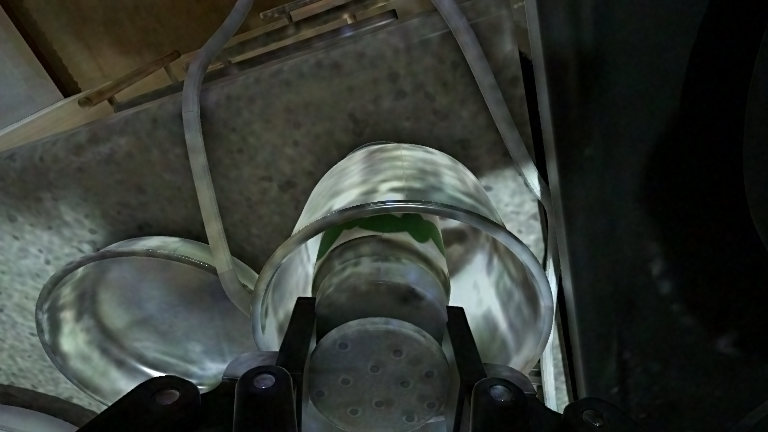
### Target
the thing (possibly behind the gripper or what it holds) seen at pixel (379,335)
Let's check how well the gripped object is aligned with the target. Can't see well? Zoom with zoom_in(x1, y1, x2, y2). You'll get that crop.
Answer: zoom_in(210, 192, 450, 432)
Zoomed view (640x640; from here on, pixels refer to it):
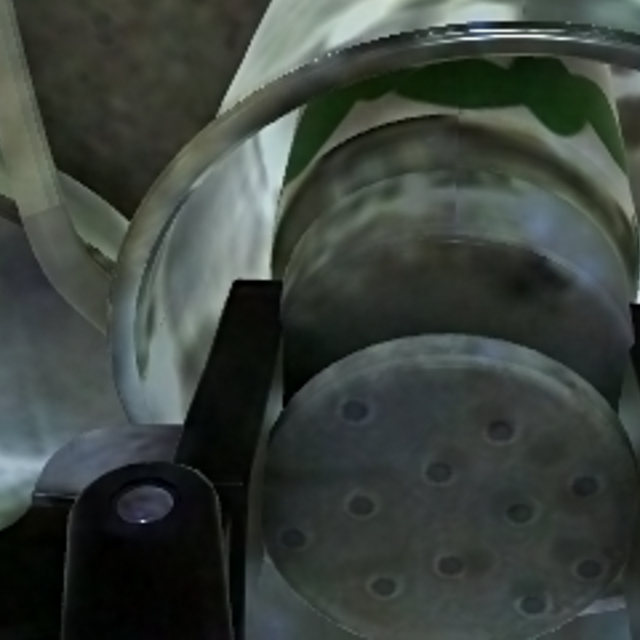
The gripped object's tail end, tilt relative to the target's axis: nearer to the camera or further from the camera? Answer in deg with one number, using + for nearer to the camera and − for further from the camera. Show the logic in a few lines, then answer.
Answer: If it were straight, the gripped object would be seen about 50° from end-on
It's seen about 43° from end-on
Its tail end leans 50 - 43 = 7° nearer to the camera, so its leading end points further from the camera
=> 7
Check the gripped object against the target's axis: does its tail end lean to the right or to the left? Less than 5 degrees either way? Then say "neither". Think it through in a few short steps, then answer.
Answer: Leading end at (448, 483)
10 mm back along its center line: (447, 557)
If it were straight, that would be at (446, 566)
The difference has a component of 0.2 px to the right
At about 10.34 px/mm, that's 0.2 / 10.34 = 0.0 mm
Its tail end leans asin(0.0 / 10) = 0° that way
=> neither
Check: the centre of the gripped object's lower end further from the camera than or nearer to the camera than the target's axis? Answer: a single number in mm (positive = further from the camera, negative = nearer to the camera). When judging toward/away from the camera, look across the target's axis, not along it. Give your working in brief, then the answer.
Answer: Leading end at (448, 483), target at (453, 382)
Gap along the axis ≈ 11.4 mm
Pushed straight on, it lands at (450, 400)
Its miss has a component of 18.9 px further from the camera
Scale that way ≈ 6.44 px/mm
Offset = 18.9 / 6.44 = 2.9 mm
=> 2.9
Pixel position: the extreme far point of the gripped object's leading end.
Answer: (445, 620)
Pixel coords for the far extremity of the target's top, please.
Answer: (450, 506)
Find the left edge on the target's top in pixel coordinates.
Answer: (266, 377)
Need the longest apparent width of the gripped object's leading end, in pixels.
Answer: 376 px
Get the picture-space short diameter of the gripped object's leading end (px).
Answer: 290 px
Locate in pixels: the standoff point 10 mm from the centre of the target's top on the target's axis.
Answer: (451, 453)
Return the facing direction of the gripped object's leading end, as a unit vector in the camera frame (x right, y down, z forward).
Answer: [0.00, -0.40, 0.91]
